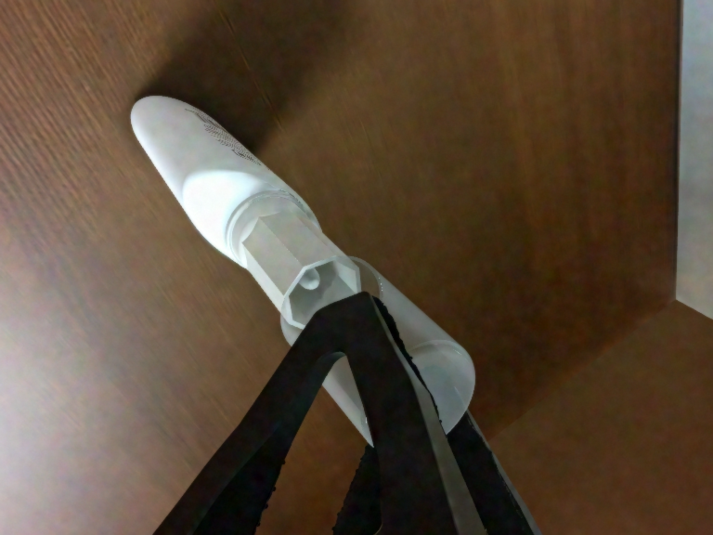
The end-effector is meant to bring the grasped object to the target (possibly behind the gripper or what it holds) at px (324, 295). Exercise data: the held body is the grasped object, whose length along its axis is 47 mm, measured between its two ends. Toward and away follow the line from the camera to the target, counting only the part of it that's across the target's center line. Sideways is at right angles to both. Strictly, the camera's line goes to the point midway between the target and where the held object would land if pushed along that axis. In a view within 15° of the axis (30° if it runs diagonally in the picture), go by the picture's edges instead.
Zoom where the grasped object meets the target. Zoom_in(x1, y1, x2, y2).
zoom_in(180, 190, 380, 390)
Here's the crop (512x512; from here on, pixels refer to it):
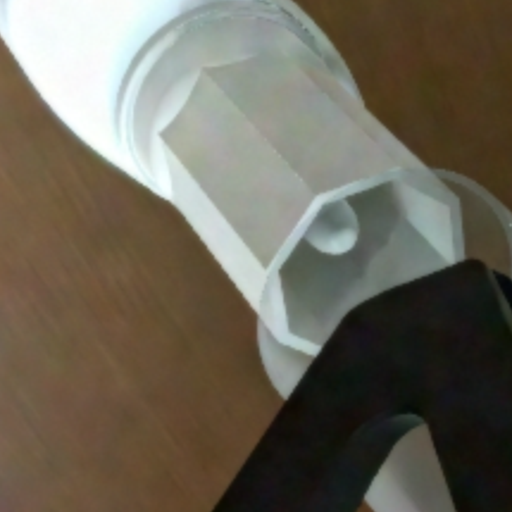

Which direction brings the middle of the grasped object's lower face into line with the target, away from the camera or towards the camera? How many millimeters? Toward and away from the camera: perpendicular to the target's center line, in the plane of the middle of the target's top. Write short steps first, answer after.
Leading end at (392, 300), target at (369, 269)
Gap along the axis ≈ 8.0 mm
Pushed straight on, it lands at (361, 264)
Its miss has a component of 10.1 px towards the camera
Scale that way ≈ 6.65 px/mm
Offset = 10.1 / 6.65 = 1.5 mm
Final answer: 1.5 mm away

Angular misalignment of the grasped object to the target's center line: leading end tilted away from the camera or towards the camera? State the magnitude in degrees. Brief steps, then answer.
If it were straight, the grasped object would be seen about 43° from end-on
It's seen about 38° from end-on
Its tail end leans 43 - 38 = 5° towards the camera, so its leading end points away from the camera
Final answer: 5 deg away
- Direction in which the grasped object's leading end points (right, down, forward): [-0.46, -0.40, 0.80]
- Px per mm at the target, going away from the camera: 6.6
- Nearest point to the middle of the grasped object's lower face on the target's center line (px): (401, 305)
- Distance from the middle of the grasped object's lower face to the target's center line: 1.6 mm
